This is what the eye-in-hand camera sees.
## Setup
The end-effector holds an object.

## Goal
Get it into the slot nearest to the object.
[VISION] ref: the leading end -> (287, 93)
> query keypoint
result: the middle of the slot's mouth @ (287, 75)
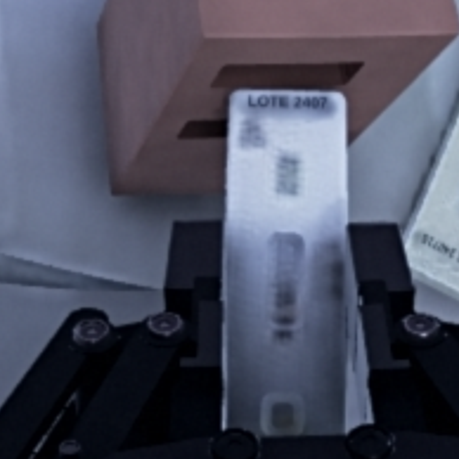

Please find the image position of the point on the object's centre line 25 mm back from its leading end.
(285, 231)
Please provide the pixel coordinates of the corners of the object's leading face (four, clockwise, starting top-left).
(230, 87), (345, 90), (343, 99), (230, 96)
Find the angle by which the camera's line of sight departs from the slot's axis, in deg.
68
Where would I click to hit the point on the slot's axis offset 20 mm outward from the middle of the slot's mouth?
(306, 184)
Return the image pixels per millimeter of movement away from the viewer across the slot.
2.2
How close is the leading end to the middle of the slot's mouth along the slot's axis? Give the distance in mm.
1.6 mm
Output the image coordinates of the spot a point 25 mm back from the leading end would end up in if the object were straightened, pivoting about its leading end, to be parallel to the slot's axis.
(310, 229)
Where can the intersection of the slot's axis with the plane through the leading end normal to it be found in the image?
(288, 83)
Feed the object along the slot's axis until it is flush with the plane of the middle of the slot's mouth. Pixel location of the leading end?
(286, 85)
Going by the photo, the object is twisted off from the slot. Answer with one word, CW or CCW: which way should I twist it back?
CW
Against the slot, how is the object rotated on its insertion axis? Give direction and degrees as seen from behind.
Anticlockwise 16°
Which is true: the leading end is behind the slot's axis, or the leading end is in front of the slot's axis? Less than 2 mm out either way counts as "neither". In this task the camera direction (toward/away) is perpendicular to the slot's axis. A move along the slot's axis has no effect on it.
behind
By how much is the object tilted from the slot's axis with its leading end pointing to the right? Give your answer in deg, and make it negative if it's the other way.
+10
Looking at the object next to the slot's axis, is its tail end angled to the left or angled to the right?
left
